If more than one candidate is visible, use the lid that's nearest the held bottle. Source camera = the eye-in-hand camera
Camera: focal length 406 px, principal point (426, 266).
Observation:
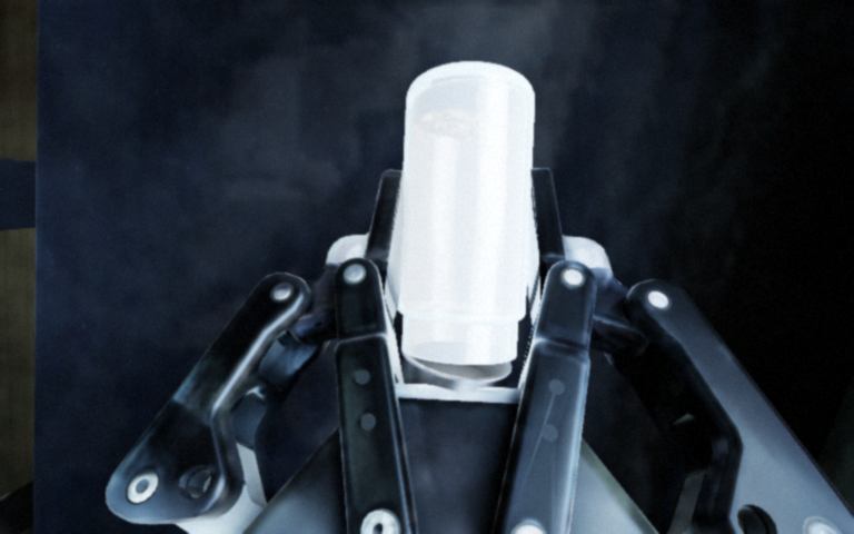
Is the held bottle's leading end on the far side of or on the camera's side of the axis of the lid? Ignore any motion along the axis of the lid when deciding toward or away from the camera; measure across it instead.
camera's side

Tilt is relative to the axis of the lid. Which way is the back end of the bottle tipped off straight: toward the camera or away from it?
The back end is tipped away from the camera.

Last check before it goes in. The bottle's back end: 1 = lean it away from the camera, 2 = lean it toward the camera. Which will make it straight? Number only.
2

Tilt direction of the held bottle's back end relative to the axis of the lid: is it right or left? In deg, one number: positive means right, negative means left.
-7

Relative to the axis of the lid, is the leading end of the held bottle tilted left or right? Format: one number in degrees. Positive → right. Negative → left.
7

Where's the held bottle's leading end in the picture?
(458, 351)

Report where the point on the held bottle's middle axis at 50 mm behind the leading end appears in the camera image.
(464, 203)

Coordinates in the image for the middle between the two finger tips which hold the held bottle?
(464, 187)

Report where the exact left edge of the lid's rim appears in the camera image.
(406, 344)

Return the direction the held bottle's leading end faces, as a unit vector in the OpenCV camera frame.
[-0.04, 1.00, 0.01]

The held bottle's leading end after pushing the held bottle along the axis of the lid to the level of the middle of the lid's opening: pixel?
(453, 379)
